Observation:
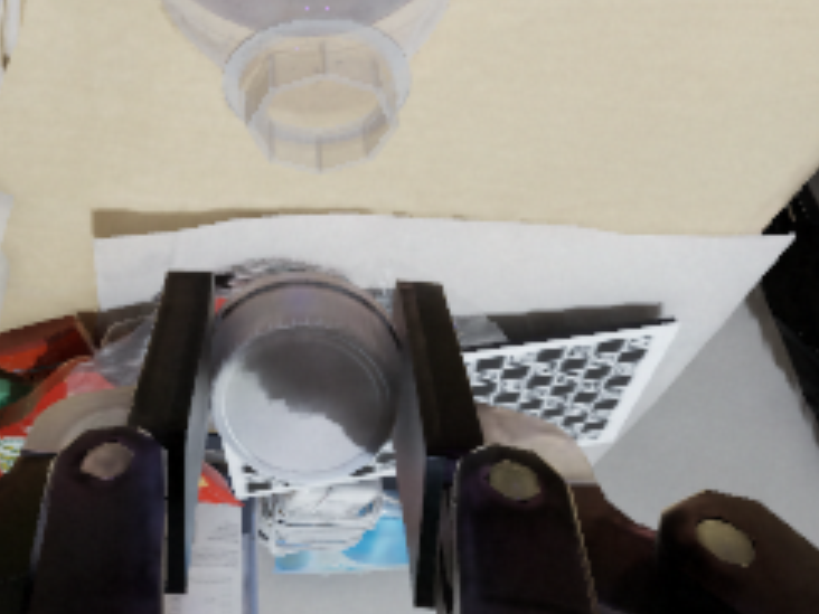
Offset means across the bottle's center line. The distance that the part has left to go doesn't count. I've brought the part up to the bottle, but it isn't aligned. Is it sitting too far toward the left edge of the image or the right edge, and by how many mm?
The left edge, 5.5 mm
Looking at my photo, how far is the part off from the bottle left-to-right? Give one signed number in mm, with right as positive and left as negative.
-5.5 mm
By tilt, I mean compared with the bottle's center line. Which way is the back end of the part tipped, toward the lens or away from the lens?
Toward the lens
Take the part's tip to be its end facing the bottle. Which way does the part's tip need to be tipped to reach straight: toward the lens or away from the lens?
Toward the lens, by 31.5°.
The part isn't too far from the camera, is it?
Yes, it is.
